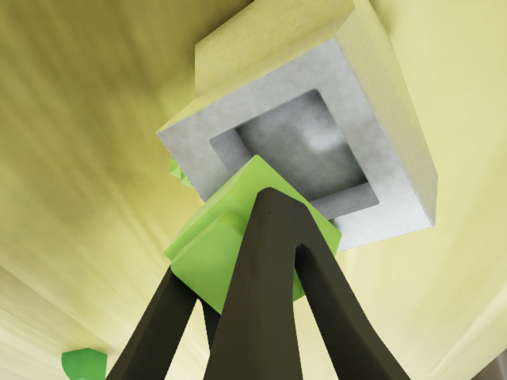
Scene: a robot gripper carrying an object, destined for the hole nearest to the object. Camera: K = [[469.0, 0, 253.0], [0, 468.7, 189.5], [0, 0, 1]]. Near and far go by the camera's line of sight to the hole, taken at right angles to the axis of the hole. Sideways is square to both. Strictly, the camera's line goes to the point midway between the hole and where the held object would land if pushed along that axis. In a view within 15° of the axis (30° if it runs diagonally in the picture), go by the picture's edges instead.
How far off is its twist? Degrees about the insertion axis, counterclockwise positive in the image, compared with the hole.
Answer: +17
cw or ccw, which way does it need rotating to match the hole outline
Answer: cw
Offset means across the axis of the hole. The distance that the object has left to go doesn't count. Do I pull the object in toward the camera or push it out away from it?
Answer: Pull it in toward the camera, 20 mm.
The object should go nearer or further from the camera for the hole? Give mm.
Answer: Nearer, 20 mm.
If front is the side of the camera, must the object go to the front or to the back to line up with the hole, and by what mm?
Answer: To the front, 20 mm.
